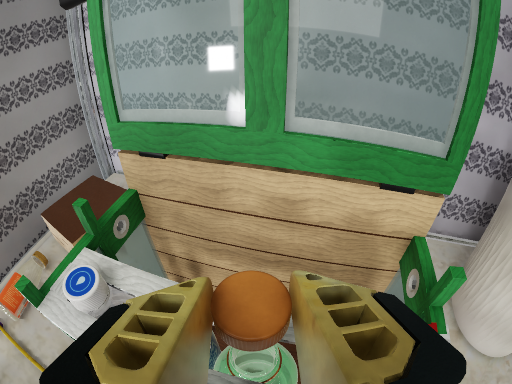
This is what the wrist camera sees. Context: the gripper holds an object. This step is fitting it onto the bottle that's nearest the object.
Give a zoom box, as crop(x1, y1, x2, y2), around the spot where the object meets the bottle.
crop(200, 254, 330, 384)
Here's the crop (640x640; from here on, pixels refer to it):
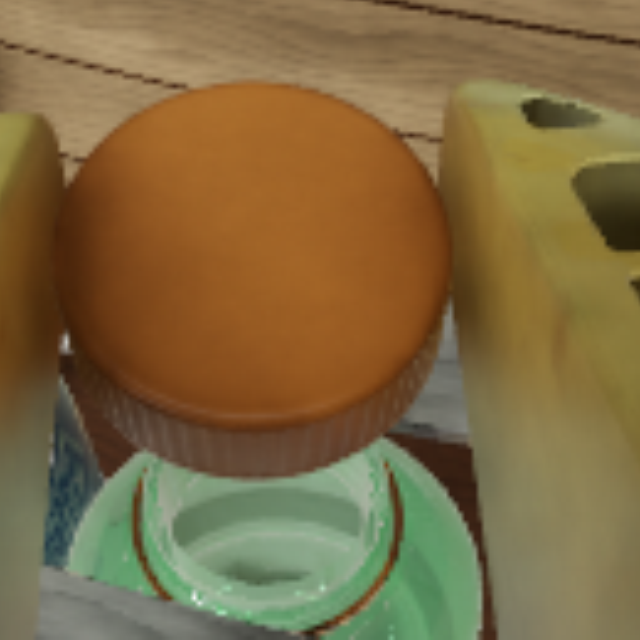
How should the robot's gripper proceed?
Shift the object 4.7 mm toward the viewer. Then slide it straight on.
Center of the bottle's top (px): (264, 487)
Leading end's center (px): (254, 307)
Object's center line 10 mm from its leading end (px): (251, 253)
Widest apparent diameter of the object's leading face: 375 px
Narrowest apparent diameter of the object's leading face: 328 px
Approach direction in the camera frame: [0.00, 0.80, 0.60]
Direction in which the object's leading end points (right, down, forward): [0.00, 0.79, 0.62]
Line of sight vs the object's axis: 24°
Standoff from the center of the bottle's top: 35.6 mm
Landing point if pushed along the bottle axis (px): (259, 446)
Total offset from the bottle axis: 4.7 mm
